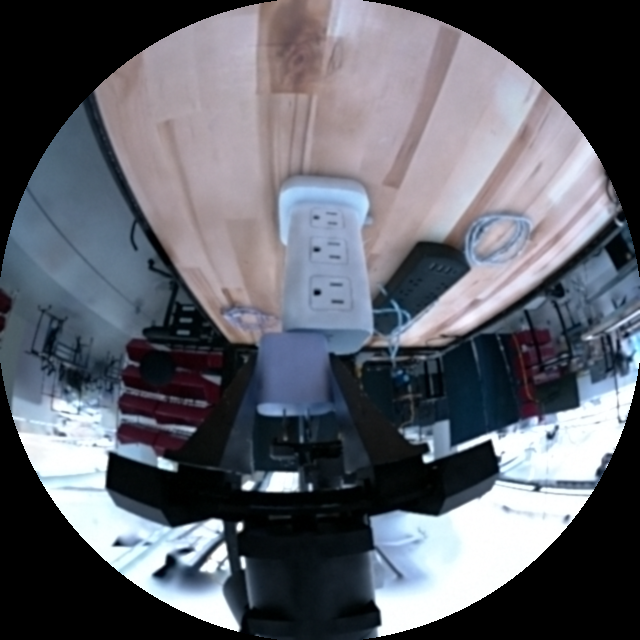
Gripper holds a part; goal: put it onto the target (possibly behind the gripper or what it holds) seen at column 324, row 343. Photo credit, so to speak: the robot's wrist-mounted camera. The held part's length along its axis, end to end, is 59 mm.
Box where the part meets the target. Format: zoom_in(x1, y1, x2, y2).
zoom_in(150, 270, 430, 550)
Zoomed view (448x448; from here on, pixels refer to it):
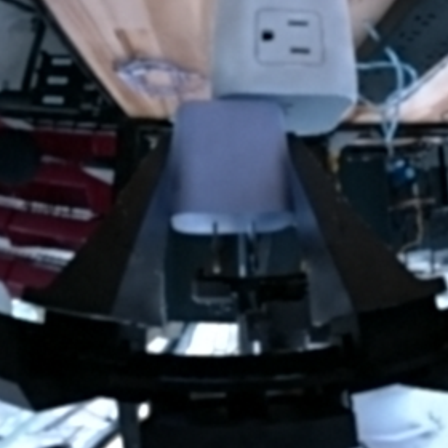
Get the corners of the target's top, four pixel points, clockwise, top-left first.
[208, 90], [366, 93], [328, 134], [215, 133]
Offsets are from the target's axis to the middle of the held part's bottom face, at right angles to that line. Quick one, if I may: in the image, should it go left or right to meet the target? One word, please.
right
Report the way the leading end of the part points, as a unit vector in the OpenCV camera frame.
[-0.10, -0.79, 0.61]
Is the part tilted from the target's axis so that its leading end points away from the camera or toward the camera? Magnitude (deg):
away, 13.9°
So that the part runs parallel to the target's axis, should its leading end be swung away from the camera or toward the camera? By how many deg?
toward, 13.9°
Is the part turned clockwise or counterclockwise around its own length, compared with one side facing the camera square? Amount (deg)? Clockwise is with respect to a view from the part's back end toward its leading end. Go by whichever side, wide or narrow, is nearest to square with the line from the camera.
clockwise, 6.0°
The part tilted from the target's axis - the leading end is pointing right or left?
left
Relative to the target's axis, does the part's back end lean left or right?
right
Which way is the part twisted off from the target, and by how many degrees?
Clockwise, 5.8°
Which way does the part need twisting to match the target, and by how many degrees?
Counterclockwise, 5.8°
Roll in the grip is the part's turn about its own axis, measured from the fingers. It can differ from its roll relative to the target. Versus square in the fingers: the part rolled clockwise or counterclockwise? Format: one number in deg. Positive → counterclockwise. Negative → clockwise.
-6.9
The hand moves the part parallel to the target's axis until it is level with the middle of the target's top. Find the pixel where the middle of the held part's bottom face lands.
[228, 104]
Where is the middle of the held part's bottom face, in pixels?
[228, 118]
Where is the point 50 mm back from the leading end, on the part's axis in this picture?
[234, 243]
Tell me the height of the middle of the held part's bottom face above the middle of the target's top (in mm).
6.0 mm
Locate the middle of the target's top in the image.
[279, 117]
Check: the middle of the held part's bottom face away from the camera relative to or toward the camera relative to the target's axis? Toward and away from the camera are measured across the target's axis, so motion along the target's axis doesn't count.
toward
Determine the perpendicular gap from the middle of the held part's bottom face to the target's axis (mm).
27.2 mm
